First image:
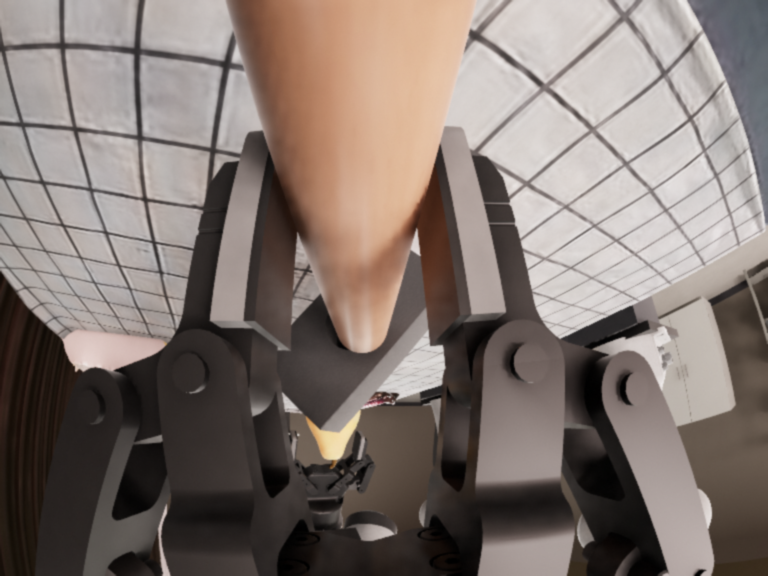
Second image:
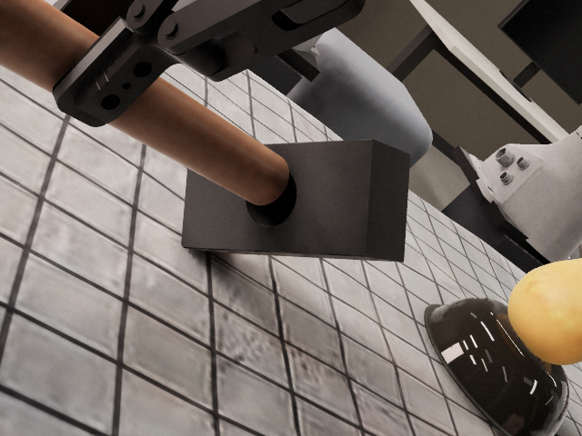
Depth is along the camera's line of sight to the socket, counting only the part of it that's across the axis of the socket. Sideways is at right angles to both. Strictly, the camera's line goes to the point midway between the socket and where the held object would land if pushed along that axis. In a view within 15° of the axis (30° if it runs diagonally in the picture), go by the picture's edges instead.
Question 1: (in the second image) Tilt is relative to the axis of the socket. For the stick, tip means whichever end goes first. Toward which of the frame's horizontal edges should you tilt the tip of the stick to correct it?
Toward the top edge

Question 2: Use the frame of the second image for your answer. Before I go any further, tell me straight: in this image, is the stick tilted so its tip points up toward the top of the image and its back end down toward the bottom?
No

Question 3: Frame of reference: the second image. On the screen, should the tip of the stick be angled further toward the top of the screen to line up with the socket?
Yes

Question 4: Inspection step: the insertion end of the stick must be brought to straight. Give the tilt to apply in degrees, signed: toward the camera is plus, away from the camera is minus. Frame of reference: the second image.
-4°

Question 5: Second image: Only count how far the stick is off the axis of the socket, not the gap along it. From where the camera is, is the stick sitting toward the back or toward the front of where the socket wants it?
back

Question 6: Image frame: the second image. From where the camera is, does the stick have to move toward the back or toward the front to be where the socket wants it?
front

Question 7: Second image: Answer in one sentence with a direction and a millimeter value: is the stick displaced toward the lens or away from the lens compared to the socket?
It is displaced 2.0 mm away from the lens.

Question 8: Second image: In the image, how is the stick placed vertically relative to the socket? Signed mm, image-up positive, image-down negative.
+6.8 mm

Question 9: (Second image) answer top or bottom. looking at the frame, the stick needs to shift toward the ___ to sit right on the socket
bottom
